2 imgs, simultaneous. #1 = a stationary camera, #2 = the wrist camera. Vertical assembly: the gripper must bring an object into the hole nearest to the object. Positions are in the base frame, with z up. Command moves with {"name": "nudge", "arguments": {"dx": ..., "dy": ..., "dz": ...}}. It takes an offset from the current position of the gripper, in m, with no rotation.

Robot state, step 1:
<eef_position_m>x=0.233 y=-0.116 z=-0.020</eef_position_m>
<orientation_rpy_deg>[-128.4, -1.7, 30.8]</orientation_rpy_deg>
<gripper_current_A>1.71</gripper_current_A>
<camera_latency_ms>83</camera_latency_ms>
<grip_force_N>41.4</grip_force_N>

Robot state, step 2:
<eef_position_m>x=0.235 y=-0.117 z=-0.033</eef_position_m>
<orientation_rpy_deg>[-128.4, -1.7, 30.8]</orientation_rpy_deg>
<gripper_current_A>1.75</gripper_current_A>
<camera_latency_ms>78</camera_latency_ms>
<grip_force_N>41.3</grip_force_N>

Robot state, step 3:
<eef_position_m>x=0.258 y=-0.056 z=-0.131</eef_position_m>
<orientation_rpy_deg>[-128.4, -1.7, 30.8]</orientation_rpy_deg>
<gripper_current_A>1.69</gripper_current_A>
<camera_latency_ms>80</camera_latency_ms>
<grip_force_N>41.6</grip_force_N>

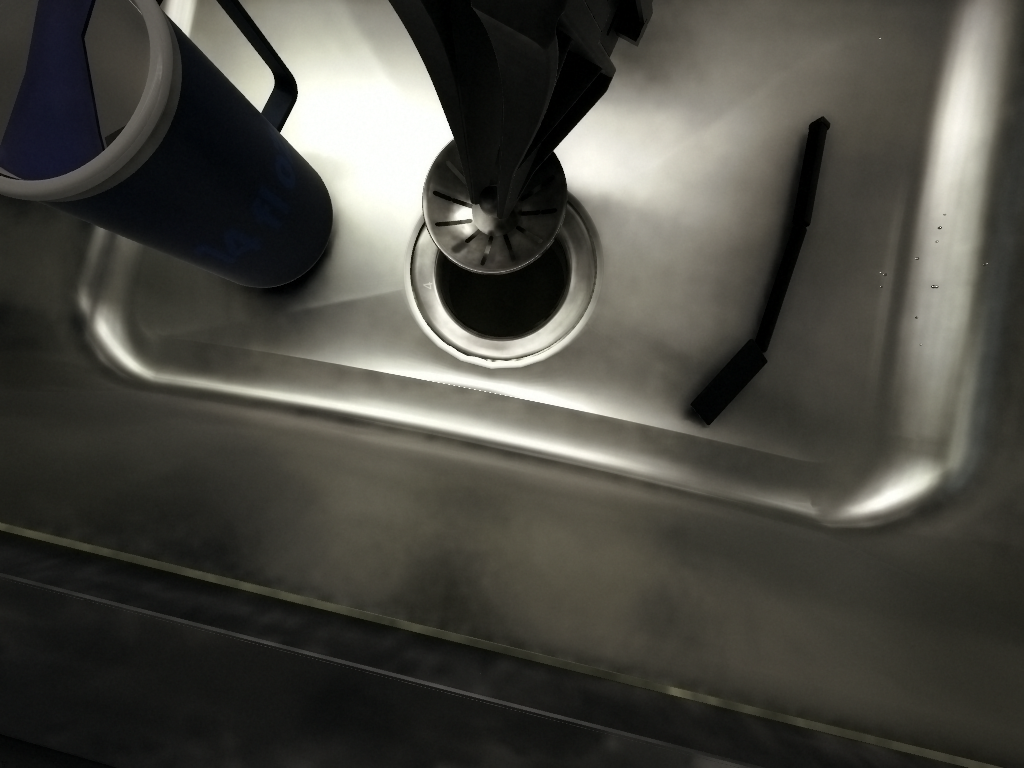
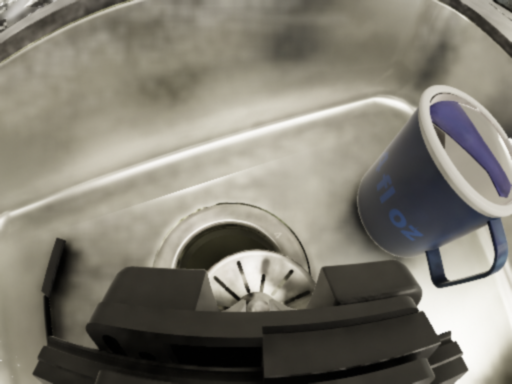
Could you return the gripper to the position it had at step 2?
{"name": "nudge", "arguments": {"dx": -0.023, "dy": -0.061, "dz": 0.098}}
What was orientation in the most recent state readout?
[-128.4, -1.7, 30.8]
